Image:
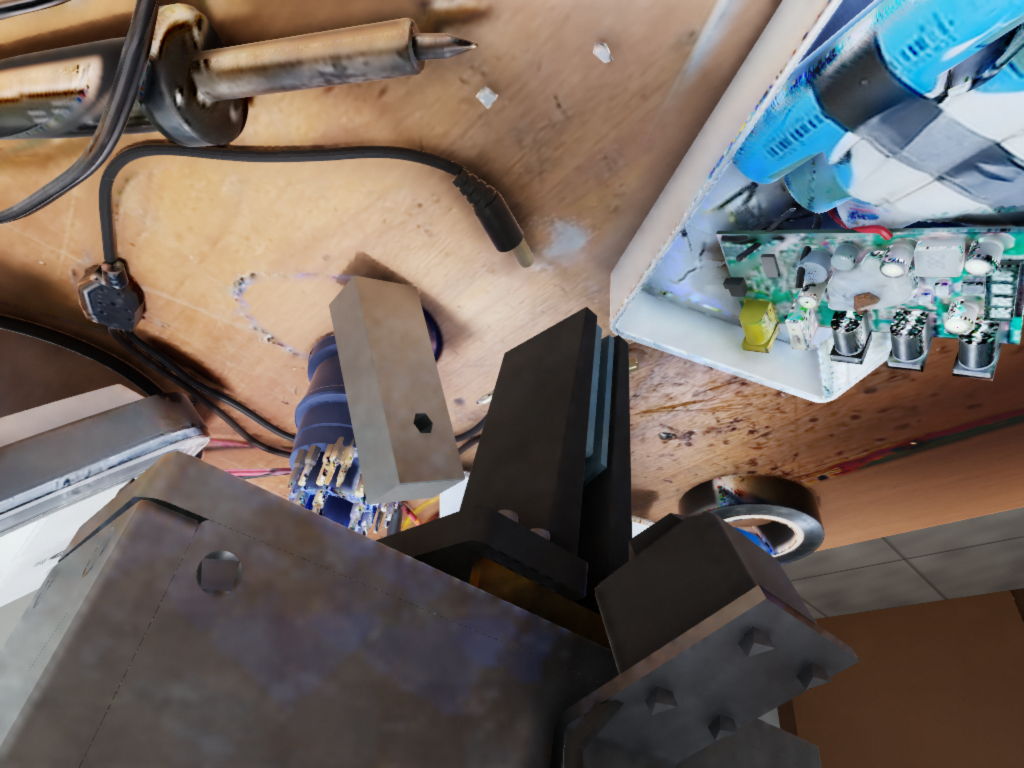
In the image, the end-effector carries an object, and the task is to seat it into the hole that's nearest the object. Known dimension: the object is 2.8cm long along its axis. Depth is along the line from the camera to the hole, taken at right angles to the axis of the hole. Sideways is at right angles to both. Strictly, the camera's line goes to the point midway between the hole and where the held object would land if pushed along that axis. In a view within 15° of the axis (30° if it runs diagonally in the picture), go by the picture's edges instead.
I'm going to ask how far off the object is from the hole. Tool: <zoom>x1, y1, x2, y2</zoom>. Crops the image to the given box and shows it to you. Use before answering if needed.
<zoom>390, 380, 520, 510</zoom>
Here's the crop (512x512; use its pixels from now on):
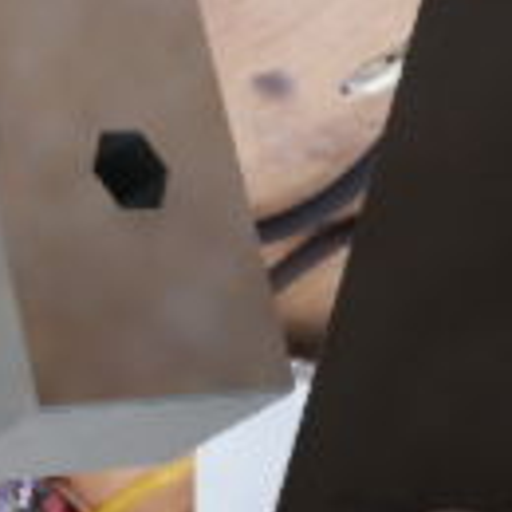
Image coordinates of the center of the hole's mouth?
[131, 170]
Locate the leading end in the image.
[342, 92]
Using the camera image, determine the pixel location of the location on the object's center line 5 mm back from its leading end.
[385, 70]
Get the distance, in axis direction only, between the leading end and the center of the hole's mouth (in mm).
21.4 mm
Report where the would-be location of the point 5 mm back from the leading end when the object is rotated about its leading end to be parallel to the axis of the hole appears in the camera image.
[381, 65]
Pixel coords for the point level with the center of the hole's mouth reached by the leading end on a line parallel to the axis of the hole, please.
[190, 198]
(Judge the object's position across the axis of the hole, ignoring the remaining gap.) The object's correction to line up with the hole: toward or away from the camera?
Toward
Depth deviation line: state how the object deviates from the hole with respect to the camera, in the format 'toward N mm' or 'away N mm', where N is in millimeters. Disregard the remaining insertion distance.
away 3.5 mm
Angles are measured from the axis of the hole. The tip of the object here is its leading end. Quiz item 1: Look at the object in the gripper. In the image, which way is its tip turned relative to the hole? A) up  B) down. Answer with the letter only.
A
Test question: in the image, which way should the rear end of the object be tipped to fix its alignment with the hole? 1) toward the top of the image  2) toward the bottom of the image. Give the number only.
1
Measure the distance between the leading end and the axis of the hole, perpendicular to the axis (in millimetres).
5.8 mm
